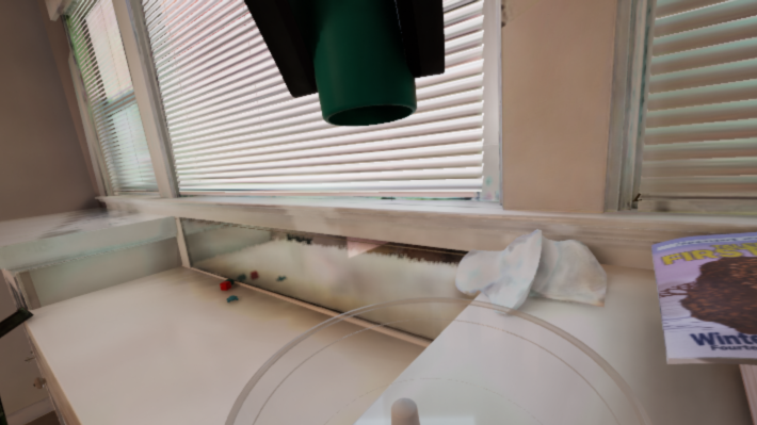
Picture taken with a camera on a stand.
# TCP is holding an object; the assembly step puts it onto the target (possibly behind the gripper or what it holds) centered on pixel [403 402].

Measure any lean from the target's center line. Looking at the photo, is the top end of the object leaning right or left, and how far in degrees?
Left, 2°

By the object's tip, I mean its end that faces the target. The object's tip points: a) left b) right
b

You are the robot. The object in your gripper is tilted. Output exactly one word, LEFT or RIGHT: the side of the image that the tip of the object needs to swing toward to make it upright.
LEFT

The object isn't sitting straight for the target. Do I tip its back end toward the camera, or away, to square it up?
Toward

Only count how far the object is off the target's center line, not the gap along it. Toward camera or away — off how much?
3.9 mm away from the camera.

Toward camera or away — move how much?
3.9 mm toward the camera.

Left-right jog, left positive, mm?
-0.9 mm

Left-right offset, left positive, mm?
0.9 mm
